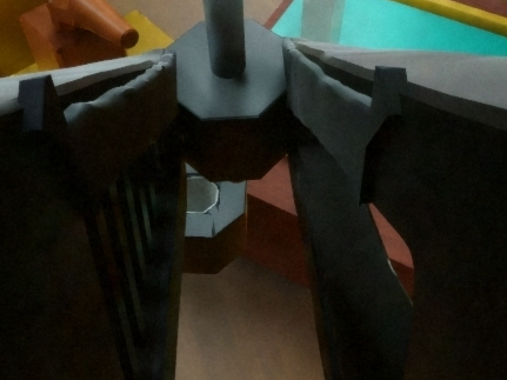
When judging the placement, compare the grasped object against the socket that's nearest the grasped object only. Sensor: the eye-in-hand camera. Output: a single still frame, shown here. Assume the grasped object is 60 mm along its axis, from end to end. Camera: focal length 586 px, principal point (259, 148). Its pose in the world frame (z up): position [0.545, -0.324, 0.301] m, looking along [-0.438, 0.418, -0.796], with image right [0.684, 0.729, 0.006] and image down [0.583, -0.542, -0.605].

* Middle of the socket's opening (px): (196, 193)
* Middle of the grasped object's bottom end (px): (236, 172)
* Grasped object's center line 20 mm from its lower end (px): (231, 107)
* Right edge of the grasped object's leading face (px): (252, 170)
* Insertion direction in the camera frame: [-0.01, 0.61, 0.80]
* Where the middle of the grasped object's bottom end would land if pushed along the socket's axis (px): (238, 202)
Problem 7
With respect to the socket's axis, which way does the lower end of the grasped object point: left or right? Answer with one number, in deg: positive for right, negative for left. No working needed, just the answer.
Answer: 1
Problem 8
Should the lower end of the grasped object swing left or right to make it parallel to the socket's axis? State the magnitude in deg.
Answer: 1° left
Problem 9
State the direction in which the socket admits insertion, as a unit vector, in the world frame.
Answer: [0.00, 0.00, -1.00]
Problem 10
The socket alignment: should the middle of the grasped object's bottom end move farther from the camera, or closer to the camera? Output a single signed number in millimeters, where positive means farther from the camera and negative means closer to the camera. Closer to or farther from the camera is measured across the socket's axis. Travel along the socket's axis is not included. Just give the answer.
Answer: 3.0
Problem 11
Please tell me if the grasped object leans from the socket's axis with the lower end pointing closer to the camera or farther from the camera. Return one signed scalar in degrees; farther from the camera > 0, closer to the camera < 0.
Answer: 4
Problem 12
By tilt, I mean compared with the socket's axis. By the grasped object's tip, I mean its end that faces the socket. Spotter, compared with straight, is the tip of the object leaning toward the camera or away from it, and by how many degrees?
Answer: Away from the camera, 4°
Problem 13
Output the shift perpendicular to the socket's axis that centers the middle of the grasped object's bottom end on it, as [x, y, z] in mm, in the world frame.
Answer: [-7.2, -4.7, 0.0]
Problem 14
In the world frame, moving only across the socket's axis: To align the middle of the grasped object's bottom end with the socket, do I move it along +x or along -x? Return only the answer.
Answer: -x
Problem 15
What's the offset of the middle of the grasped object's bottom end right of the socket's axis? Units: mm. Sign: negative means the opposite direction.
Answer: 8.1
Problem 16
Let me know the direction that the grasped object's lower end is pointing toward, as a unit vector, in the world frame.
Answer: [-0.05, 0.06, -1.00]
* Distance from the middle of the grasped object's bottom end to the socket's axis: 8.6 mm
